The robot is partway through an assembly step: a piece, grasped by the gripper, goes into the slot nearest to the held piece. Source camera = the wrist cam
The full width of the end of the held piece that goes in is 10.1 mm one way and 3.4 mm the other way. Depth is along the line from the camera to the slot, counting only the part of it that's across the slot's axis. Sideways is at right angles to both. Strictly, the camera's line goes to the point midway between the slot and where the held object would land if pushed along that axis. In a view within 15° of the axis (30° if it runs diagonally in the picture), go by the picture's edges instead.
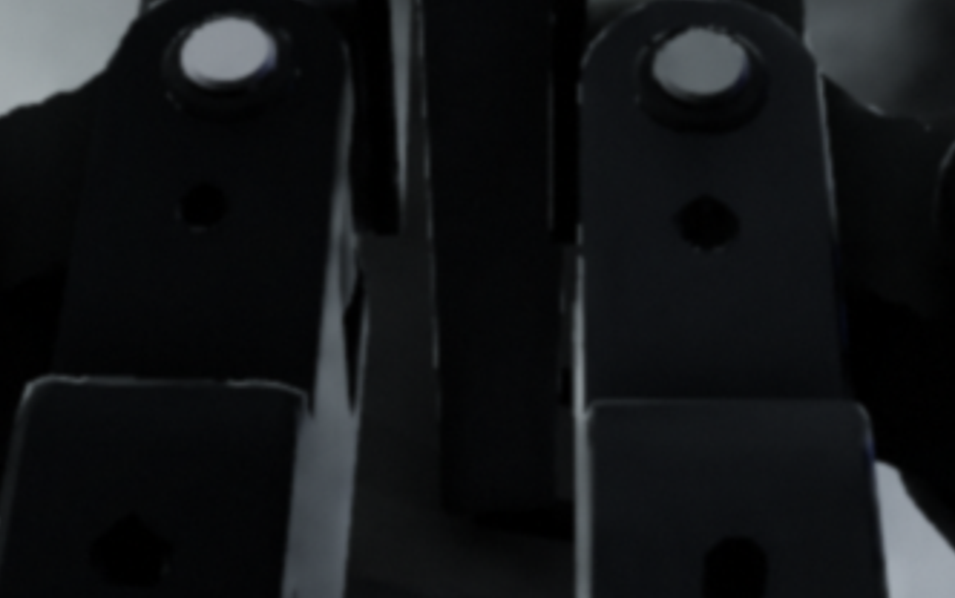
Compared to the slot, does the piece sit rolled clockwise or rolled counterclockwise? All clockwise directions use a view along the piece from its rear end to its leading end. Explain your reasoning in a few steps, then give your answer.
Across its leading end, its midline runs from (443, 510) to (553, 501)
Matched to the slot, that would run from (443, 504) to (553, 507)
So it's rolled about 8° counterclockwise
Answer: counterclockwise

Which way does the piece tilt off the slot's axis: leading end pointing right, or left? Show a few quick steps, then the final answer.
Leading end at (498, 505)
50 mm back along its center line: (495, 143)
If it were straight, that would be at (665, 153)
The difference has a component of 155.9 px left
At about 13.21 px/mm, that's 155.9 / 13.21 = 11.8 mm
Its rear end leans asin(11.8 / 50) = 14° that way, so its leading end points right
Answer: right

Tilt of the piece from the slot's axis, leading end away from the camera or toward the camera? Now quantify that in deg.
6° away

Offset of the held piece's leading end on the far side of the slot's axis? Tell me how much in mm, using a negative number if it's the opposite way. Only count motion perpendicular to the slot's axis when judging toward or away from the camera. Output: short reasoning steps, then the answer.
Leading end at (498, 505), slot at (533, 515)
Gap along the axis ≈ 1.6 mm
Pushed straight in, it lands at (493, 515)
Its miss has a component of 18.9 px toward the camera
Scale that way ≈ 9.55 px/mm
Offset = 18.9 / 9.55 = 2.0 mm
Answer: -2.0

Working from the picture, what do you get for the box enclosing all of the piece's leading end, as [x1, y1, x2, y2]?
[441, 487, 554, 524]

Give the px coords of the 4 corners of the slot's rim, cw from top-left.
(475, 484), (592, 505), (591, 546), (473, 525)

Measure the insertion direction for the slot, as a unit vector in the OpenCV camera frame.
[-0.26, 0.73, 0.64]

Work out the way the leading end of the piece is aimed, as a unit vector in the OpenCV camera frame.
[0.00, 0.75, 0.67]
